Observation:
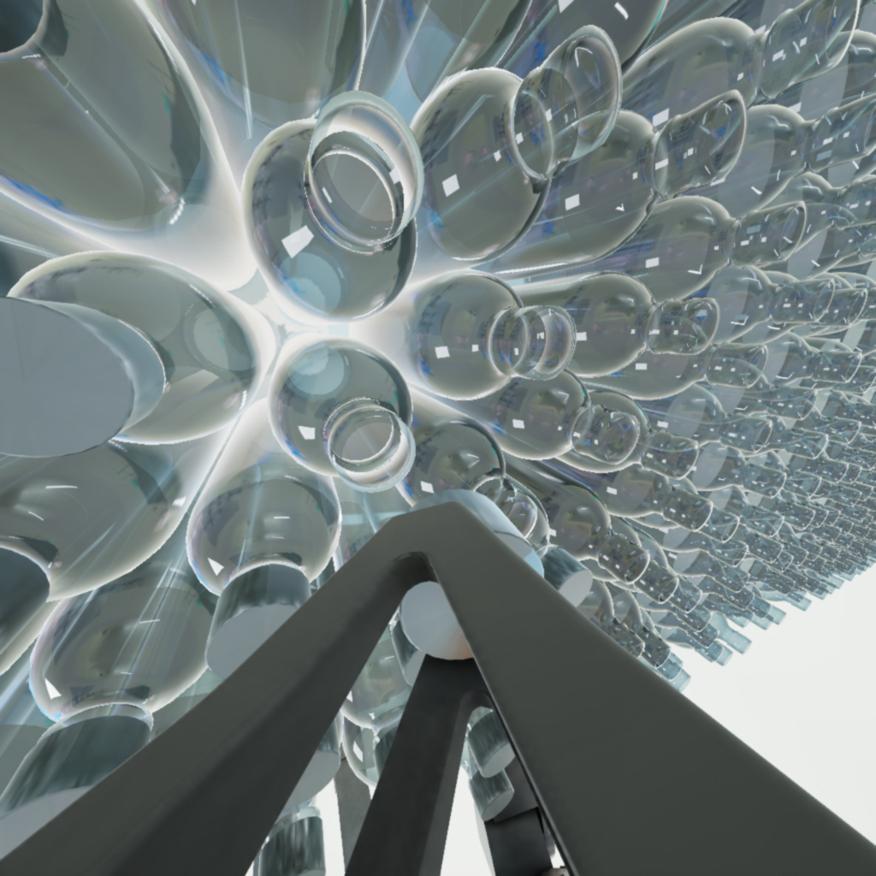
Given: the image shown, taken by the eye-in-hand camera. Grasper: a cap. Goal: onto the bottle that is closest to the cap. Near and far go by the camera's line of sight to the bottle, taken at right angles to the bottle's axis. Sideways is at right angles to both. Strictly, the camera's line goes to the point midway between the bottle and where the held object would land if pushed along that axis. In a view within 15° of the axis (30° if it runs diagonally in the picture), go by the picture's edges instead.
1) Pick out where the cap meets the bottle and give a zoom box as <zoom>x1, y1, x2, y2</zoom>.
<zoom>270, 310, 590, 630</zoom>
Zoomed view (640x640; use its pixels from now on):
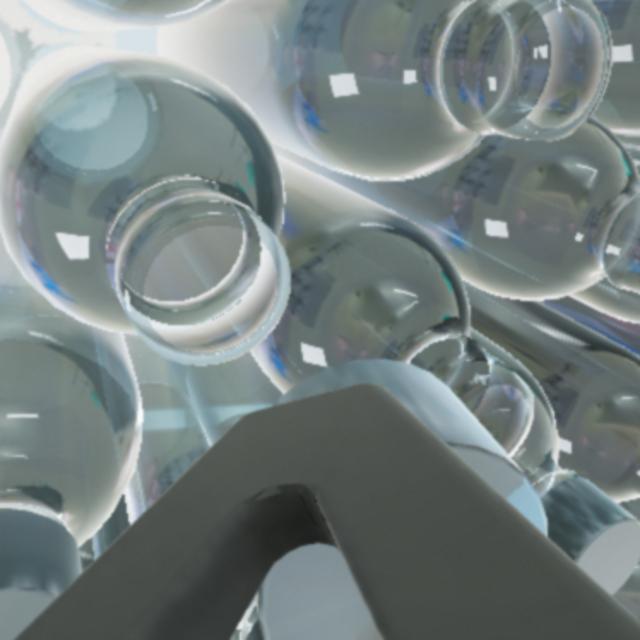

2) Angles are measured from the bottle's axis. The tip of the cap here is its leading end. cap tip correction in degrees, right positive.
-8

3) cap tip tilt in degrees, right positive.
8

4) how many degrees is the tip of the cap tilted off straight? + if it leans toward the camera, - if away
-8°

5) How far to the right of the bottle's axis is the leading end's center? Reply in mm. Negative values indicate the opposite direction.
2

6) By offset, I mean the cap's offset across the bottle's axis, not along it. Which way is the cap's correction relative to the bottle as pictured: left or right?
Left

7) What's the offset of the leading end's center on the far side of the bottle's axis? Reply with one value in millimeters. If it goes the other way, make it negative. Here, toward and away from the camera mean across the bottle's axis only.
15

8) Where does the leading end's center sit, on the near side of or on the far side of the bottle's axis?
far side
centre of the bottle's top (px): (213, 291)
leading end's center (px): (359, 468)
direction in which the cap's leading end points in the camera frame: [-0.25, -0.28, 0.93]
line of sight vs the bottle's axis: 26°
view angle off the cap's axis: 40°
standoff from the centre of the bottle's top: 30 mm
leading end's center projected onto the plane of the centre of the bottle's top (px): (272, 351)
